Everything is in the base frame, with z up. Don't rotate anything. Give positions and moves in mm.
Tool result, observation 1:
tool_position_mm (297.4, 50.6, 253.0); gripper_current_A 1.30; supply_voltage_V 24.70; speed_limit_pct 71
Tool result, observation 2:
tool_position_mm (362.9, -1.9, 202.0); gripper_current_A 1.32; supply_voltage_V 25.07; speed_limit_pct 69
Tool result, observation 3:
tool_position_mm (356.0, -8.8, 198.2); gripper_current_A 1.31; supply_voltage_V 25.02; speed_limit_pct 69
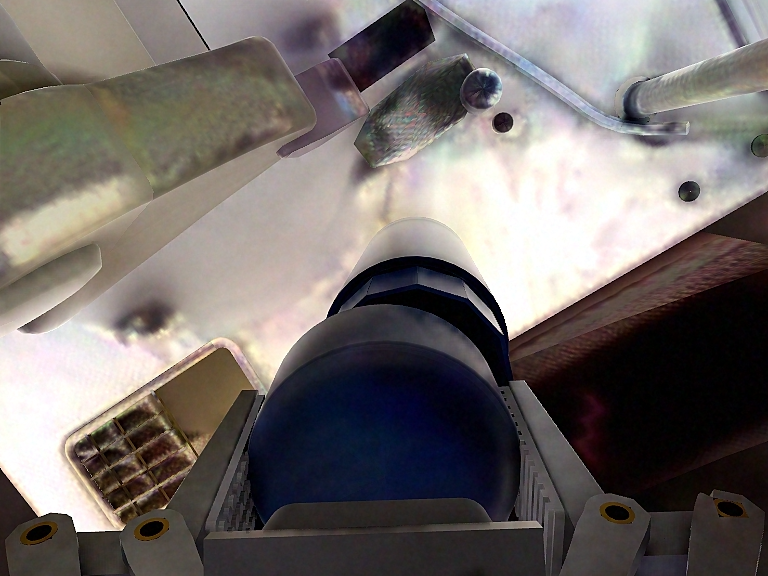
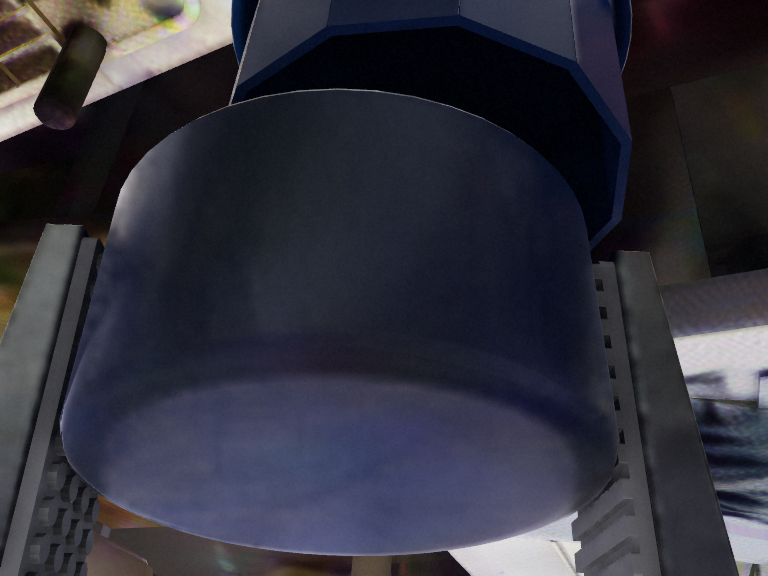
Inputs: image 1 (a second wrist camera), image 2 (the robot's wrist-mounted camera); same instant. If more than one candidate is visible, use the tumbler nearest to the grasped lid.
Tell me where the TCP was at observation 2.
(362.9, -1.9, 202.0)
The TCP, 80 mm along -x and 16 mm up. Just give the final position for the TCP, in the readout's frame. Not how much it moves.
(276.0, -8.8, 214.2)
